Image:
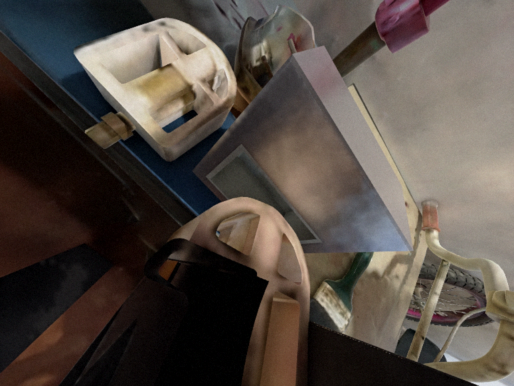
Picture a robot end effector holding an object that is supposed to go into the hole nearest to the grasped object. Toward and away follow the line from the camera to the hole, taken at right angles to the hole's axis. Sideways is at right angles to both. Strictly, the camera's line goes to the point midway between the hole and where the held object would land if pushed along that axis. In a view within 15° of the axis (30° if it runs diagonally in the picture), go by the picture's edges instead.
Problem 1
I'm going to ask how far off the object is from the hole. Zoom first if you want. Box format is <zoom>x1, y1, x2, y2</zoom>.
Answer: <zoom>120, 70, 340, 290</zoom>
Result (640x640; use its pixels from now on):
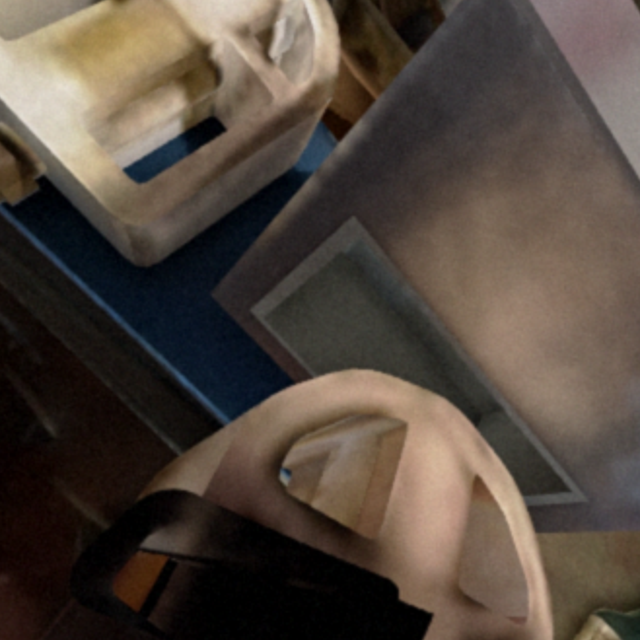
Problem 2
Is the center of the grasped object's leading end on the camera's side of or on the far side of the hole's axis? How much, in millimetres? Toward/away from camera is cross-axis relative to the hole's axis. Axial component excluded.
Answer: camera's side, 0.6 mm
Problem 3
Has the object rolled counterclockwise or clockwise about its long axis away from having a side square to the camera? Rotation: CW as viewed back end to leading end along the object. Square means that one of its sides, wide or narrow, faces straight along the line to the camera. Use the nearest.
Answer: clockwise
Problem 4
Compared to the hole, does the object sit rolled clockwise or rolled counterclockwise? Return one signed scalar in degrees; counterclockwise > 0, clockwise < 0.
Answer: 0
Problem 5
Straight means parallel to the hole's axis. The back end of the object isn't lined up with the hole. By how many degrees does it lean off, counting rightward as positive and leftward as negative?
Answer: +14°
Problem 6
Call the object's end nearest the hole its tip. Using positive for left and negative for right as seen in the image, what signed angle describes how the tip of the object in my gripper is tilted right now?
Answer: 14°
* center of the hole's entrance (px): (408, 399)
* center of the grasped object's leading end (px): (387, 431)
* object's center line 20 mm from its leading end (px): (355, 535)
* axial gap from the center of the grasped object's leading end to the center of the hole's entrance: 9.3 mm
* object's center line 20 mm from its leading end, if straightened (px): (328, 521)
